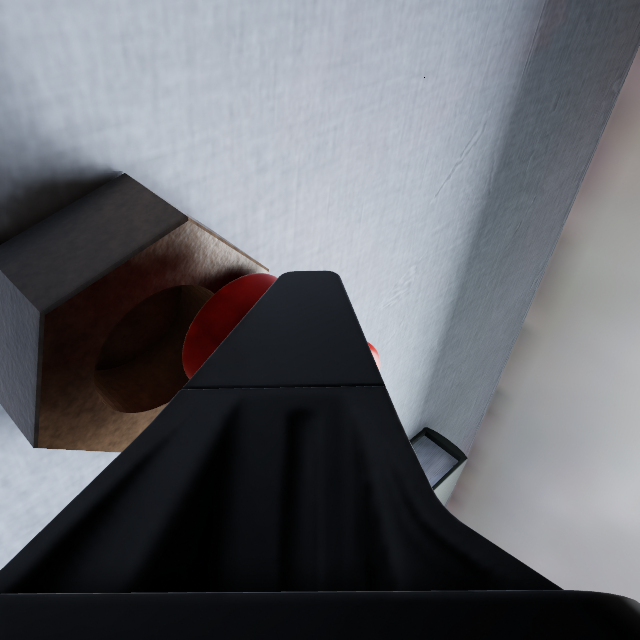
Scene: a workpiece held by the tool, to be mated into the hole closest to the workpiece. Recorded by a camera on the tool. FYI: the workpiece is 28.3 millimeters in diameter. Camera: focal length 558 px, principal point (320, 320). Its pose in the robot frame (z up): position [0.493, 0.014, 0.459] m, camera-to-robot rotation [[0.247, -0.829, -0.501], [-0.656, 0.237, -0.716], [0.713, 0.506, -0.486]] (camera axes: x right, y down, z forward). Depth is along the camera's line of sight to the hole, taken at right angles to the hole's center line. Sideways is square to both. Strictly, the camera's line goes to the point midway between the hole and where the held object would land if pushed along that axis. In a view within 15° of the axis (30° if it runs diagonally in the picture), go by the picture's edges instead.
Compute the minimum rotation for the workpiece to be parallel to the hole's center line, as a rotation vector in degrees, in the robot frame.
[0, 0, 0]
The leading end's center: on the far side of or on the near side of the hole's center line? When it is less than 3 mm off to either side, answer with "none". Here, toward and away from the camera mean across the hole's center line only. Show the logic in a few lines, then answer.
Leading end at (235, 329), hole at (165, 351)
Gap along the axis ≈ 2.5 mm
Pushed straight in, it lands at (228, 323)
Its miss has a component of 28.4 px to the far side
Scale that way ≈ 2.99 px/mm
Offset = 28.4 / 2.99 = 9.5 mm
=> Far side
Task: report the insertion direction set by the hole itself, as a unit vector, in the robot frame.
[0.00, 0.00, -1.00]
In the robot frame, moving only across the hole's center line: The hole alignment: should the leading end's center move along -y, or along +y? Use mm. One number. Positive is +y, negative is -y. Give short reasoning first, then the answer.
Move toward the bottom of the picture ≈ 12.6 mm, along [-0.70, 0.72, 0.00]
Move to the far side ≈ -9.5 mm, along [-0.72, -0.70, 0.00]
y: 12.6 × 0.72 + -9.5 × -0.7 = 15.7 mm
=> 15.7
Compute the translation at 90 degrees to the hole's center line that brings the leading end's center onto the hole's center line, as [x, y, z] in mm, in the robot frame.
[-2.0, 15.6, 0.0]
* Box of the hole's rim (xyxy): [94, 285, 224, 413]
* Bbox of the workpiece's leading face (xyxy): [179, 270, 284, 384]
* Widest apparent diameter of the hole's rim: 155 px
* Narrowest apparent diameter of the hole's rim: 97 px
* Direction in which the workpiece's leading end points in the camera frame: [-0.71, -0.51, 0.49]
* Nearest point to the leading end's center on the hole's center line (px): (172, 357)
